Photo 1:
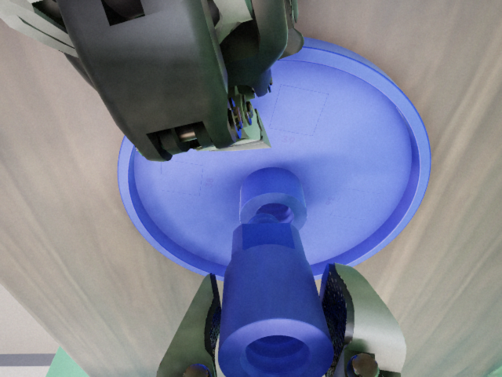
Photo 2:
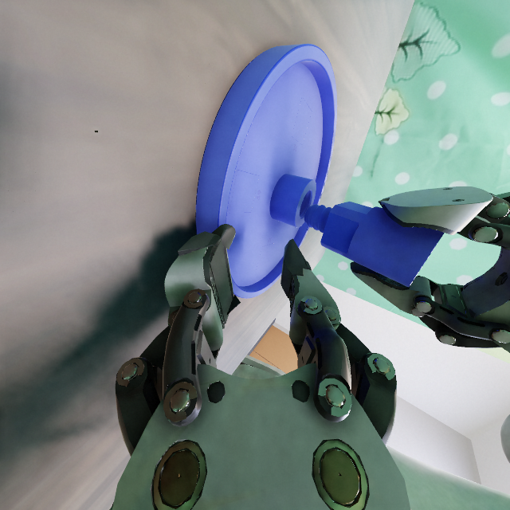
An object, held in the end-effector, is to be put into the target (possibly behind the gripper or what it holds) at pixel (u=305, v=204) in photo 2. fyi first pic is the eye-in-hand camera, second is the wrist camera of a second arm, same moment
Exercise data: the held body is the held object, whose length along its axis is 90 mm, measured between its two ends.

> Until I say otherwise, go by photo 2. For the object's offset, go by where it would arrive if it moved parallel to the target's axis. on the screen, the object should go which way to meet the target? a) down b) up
b

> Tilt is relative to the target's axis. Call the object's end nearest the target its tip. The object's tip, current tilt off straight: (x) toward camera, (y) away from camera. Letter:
y

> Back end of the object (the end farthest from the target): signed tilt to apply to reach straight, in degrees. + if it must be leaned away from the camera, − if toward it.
14°

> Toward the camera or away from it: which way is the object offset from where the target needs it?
Away

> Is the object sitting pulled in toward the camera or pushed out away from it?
Pushed out away from the camera, 2.3 mm.

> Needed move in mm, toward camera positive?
2.3 mm

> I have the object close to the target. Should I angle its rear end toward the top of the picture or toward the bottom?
Top

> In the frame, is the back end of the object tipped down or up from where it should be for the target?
down
